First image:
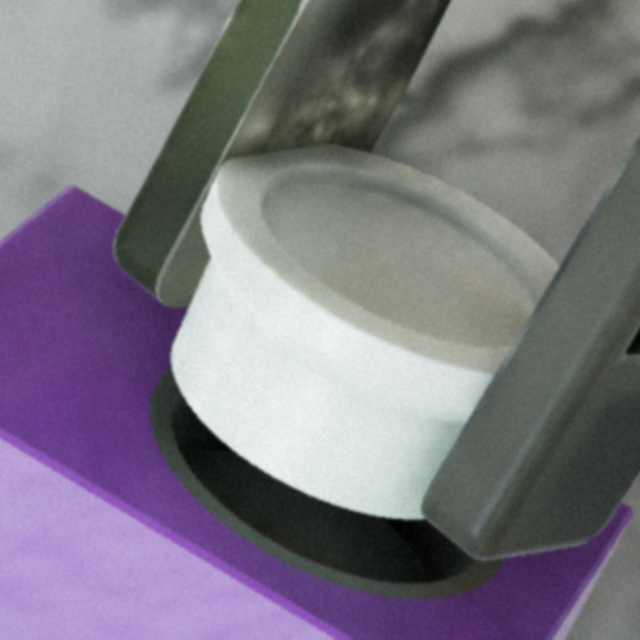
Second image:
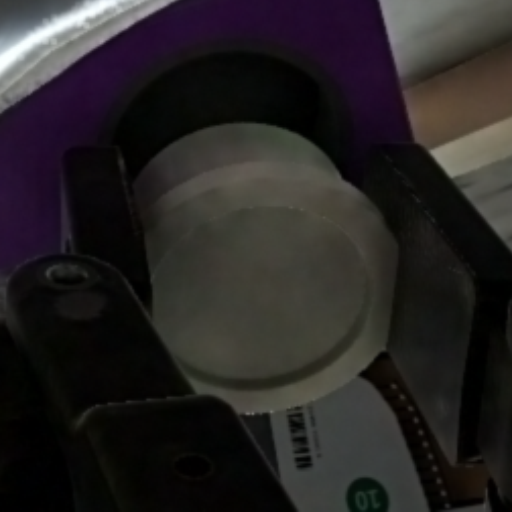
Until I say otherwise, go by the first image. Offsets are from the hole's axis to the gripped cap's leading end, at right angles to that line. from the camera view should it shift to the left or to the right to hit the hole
to the right
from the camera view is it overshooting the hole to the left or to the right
to the left
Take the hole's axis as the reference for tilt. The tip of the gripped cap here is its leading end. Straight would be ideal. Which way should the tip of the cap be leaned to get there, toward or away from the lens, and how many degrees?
Away from the lens, 2°
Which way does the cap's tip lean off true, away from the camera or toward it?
Toward
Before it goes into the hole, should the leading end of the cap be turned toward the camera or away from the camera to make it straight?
away
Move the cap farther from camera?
Yes
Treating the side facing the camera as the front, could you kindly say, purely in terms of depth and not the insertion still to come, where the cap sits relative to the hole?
In front of it
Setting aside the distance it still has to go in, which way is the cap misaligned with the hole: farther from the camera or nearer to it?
Nearer
